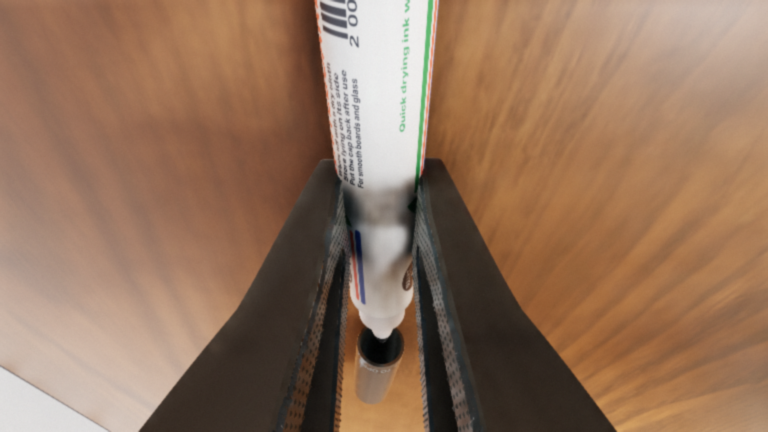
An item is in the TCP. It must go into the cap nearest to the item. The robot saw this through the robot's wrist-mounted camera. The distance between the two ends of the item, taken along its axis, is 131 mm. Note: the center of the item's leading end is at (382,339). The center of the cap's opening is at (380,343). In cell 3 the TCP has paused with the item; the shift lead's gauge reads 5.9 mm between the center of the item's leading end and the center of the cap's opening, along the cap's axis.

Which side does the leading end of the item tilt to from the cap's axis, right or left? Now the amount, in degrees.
6.3° right
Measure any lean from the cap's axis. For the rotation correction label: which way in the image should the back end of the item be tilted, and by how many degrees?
Right, 6.3°
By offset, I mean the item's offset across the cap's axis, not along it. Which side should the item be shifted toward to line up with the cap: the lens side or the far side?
the far side
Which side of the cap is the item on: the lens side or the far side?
the lens side
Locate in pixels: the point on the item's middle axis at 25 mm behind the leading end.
(381,295)
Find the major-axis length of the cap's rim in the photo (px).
42
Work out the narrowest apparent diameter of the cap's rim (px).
39
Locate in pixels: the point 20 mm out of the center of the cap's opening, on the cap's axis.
(387,312)
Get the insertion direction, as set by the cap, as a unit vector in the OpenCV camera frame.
[-0.10, 0.68, 0.73]
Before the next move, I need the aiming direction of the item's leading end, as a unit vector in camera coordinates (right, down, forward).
[0.00, 0.69, 0.72]
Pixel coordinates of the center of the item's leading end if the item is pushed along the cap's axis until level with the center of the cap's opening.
(380,347)
